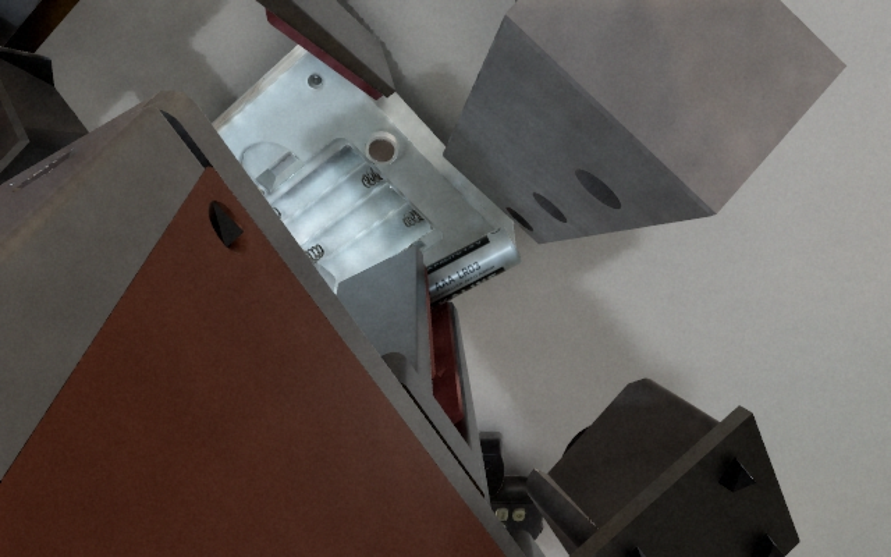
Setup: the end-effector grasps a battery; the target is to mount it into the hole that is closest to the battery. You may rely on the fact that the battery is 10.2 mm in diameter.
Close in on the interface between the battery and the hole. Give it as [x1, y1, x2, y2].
[390, 140, 610, 360]
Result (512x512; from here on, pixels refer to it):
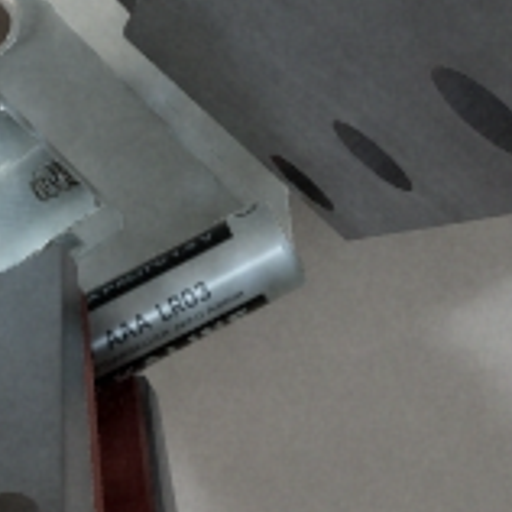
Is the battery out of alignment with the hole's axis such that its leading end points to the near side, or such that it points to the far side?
Near side
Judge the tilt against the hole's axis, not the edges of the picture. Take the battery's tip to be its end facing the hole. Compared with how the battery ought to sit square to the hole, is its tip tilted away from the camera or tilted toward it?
Toward it
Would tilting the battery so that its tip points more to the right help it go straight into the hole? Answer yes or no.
no
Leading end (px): [289, 238]
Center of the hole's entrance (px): [372, 156]
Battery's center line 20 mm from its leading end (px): [122, 326]
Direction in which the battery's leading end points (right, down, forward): [0.88, -0.46, -0.13]
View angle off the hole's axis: 77°
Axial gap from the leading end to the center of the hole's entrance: 12.3 mm
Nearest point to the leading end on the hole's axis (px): [294, 243]
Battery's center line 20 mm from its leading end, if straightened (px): [162, 381]
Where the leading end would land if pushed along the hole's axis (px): [367, 151]
